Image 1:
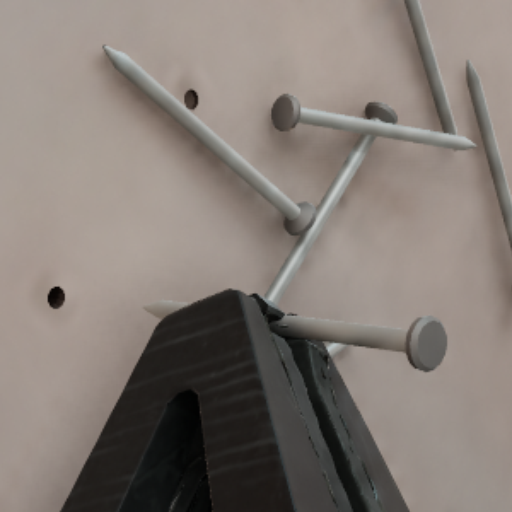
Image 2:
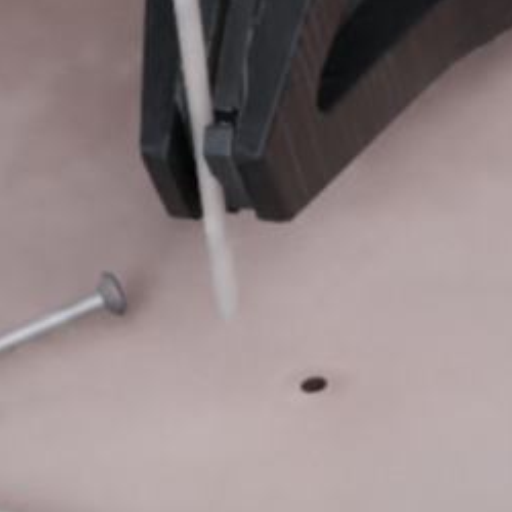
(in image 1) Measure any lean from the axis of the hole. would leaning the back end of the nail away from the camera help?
yes

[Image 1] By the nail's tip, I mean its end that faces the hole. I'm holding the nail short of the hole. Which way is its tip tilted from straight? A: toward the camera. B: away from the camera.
B

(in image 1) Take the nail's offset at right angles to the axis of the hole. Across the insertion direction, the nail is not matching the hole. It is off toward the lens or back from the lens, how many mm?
Back from the lens, 6 mm.
